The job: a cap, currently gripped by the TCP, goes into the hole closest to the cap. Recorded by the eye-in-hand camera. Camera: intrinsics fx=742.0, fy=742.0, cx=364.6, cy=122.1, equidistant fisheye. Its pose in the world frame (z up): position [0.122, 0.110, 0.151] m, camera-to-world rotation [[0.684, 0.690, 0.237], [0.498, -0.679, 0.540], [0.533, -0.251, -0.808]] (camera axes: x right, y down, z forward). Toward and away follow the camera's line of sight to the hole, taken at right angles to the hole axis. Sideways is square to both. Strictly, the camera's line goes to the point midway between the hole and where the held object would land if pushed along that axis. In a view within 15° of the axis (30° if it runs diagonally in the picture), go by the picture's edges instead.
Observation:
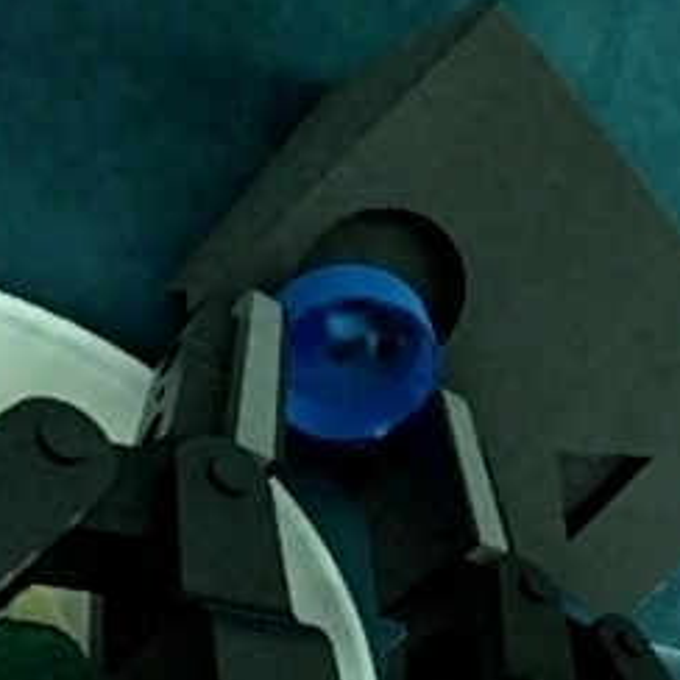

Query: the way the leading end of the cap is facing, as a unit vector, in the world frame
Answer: [-0.05, 0.63, -0.77]
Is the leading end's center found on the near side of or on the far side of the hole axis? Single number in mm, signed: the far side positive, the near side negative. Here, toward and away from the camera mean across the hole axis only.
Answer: 1.9
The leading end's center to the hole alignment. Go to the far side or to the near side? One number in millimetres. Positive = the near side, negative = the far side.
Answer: 1.9
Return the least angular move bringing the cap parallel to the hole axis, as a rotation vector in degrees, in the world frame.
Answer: [-10, -2, -1]
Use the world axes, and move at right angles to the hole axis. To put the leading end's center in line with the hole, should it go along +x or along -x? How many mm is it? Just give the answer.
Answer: +x, 0.7 mm
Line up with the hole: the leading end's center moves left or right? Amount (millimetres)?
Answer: Right, 9.7 mm
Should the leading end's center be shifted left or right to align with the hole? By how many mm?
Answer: Right, 9.7 mm
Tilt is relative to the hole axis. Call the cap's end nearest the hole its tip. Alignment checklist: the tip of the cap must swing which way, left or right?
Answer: left
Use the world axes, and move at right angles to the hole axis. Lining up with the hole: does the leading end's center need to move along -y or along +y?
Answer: +y
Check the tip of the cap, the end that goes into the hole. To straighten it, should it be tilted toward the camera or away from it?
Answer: Away from it
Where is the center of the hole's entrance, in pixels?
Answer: [380, 295]
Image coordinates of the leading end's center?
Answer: [344, 339]
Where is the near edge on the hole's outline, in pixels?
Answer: [335, 221]
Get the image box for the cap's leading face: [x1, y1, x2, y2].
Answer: [258, 264, 427, 406]
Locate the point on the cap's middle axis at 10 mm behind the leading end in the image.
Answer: [350, 371]
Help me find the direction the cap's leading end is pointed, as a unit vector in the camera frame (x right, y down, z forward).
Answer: [-0.13, -0.27, 0.95]
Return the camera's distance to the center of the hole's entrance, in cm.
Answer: 13.5 cm
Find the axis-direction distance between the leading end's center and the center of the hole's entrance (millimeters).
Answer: 3.7 mm
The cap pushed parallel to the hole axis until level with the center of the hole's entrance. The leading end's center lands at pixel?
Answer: [339, 331]
